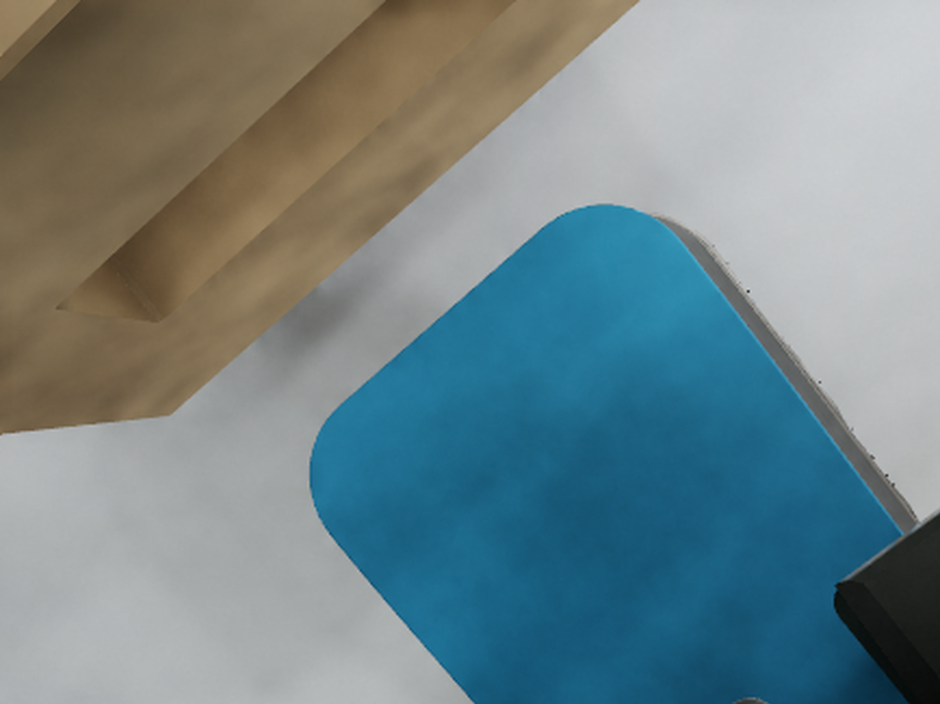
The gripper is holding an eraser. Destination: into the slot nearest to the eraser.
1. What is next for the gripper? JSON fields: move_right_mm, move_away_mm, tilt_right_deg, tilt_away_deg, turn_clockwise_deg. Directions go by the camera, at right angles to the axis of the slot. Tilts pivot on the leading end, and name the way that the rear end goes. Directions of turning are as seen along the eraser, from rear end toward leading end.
{"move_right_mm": -3.2, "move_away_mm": -7.4, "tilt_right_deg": 0, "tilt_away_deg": 1, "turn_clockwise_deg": 1}

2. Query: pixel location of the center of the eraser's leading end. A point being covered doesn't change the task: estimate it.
x=460, y=314

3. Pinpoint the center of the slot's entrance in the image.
x=292, y=150

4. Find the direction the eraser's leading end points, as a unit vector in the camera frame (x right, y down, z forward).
[-0.62, -0.78, -0.03]

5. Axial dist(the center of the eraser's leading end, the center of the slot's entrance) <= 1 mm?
No

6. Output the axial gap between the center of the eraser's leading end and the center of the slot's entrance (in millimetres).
22.0 mm

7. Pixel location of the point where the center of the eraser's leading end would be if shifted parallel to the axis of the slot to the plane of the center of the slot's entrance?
x=333, y=154
